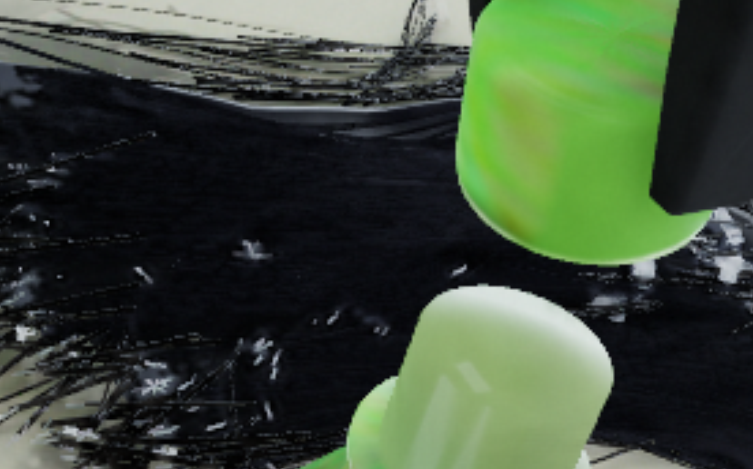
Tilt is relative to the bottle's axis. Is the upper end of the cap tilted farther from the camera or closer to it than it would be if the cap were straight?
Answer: closer
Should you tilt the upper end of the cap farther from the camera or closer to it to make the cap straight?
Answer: farther
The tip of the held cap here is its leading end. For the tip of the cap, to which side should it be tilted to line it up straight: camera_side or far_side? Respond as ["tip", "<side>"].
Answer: ["tip", "camera_side"]
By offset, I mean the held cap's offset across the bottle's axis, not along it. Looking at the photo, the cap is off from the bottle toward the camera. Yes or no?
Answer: No
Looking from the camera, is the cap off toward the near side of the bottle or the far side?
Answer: Far side
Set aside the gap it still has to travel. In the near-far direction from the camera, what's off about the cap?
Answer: It's too far from the camera.
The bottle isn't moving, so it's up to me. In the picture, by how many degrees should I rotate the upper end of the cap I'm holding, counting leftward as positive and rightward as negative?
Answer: -9°
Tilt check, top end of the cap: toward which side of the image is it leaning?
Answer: Left
